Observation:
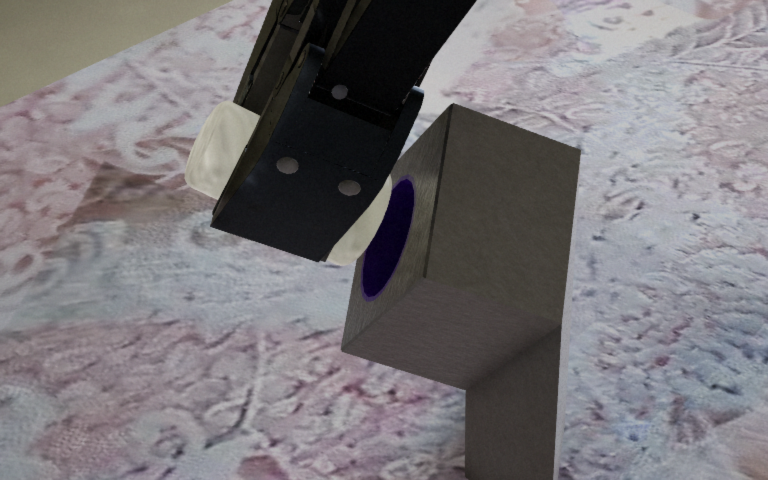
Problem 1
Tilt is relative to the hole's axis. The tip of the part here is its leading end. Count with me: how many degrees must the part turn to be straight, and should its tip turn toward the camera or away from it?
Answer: 2 degrees, toward the camera.

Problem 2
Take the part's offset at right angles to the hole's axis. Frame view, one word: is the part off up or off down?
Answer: up

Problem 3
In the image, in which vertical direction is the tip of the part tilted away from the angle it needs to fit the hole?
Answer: Down

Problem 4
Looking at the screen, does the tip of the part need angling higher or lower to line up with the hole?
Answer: Higher

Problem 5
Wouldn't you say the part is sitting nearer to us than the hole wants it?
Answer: No

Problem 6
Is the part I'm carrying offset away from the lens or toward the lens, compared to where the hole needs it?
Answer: It's offset away from the lens.
